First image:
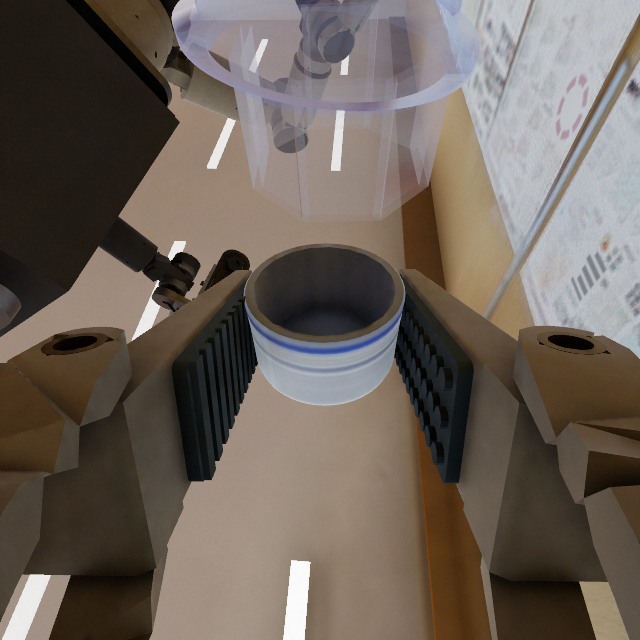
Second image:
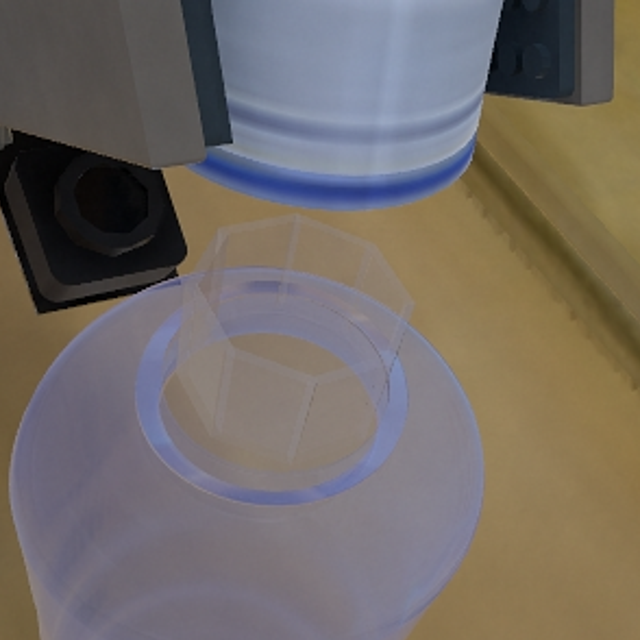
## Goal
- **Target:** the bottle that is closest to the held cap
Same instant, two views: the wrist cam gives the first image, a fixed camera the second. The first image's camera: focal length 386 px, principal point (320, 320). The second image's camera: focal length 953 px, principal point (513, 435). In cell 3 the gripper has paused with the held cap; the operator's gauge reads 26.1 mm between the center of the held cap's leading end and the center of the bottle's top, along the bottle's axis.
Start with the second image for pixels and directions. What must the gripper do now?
Tilt the held cap's back end 6° right and 8° towards the camera, pivoting on its leading end. Move the held cap 3.7 mm right. Then push it straight on.
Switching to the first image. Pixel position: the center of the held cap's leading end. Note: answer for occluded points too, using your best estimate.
(324, 285)
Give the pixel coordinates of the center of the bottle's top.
(340, 167)
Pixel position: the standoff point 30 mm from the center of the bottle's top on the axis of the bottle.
(338, 290)
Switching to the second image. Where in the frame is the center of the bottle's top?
(306, 294)
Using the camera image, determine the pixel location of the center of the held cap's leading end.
(311, 117)
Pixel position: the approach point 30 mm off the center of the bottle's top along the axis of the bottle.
(355, 96)
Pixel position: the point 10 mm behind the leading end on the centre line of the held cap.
(319, 21)
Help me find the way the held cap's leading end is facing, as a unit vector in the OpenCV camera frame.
[-0.23, 0.68, 0.69]
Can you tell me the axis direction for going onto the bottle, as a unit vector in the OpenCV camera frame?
[-0.33, 0.55, 0.77]
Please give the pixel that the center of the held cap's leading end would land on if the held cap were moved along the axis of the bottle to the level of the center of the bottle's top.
(276, 287)
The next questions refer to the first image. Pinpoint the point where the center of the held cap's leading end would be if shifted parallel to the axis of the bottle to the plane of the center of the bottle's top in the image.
(320, 174)
